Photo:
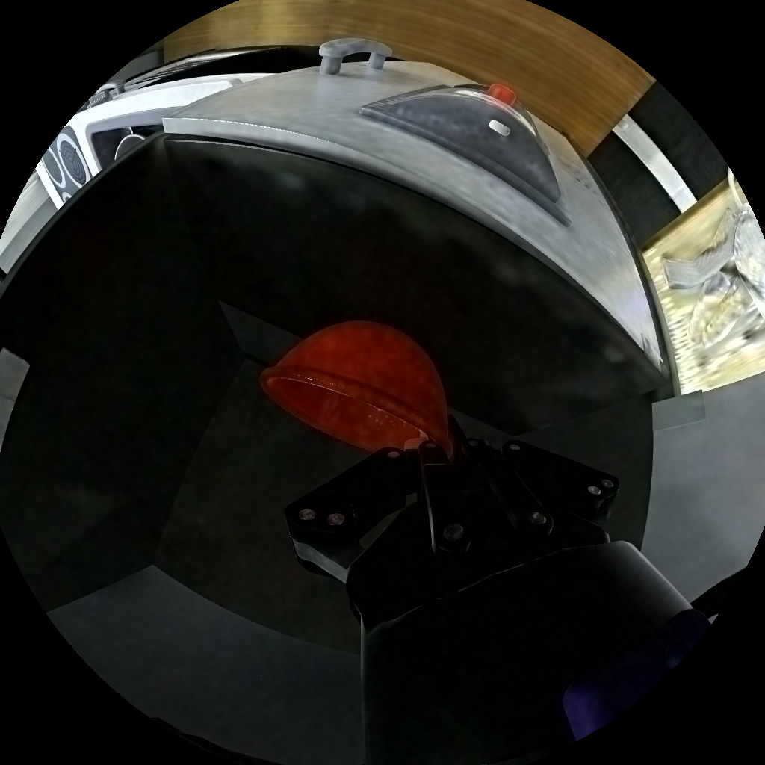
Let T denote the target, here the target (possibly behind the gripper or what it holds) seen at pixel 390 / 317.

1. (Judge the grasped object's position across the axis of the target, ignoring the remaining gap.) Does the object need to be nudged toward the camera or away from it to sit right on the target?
Toward it
